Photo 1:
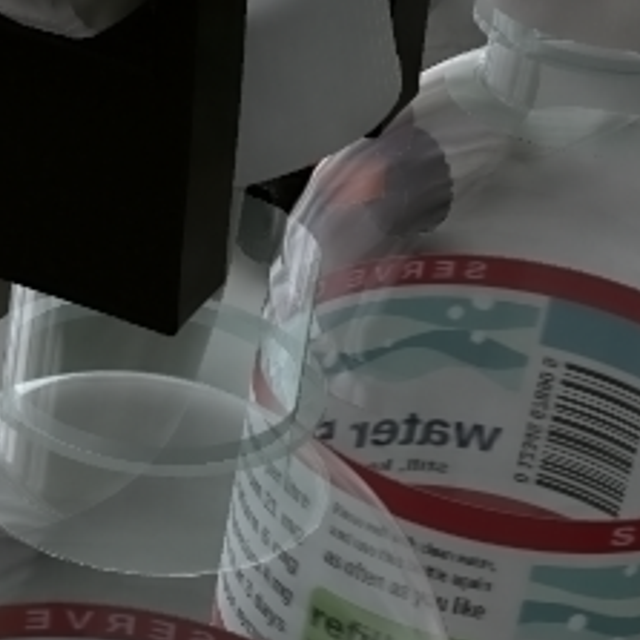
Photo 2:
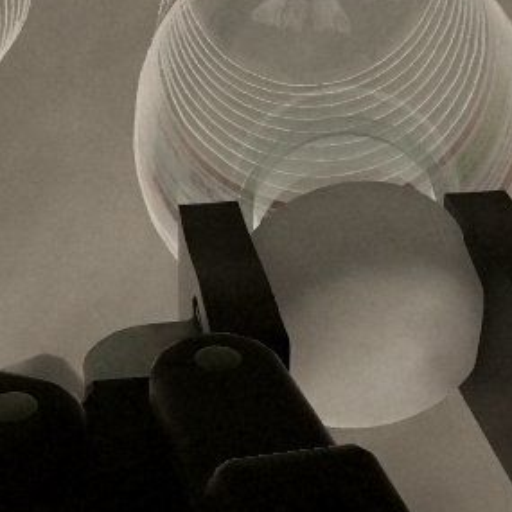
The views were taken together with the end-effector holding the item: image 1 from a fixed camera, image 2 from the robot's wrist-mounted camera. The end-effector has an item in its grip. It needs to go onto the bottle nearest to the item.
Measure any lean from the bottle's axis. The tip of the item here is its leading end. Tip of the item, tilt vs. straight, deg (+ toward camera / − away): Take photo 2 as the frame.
16°
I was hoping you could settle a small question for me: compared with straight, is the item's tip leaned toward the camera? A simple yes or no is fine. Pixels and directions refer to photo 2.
Yes
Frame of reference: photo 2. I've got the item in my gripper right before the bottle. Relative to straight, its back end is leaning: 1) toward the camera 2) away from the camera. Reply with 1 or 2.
2
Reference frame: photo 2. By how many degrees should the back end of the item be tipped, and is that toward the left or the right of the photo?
6°, toward the left.
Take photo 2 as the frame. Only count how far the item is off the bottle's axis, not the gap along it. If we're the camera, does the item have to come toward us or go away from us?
away from us
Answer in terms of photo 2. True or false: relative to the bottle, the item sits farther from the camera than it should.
False
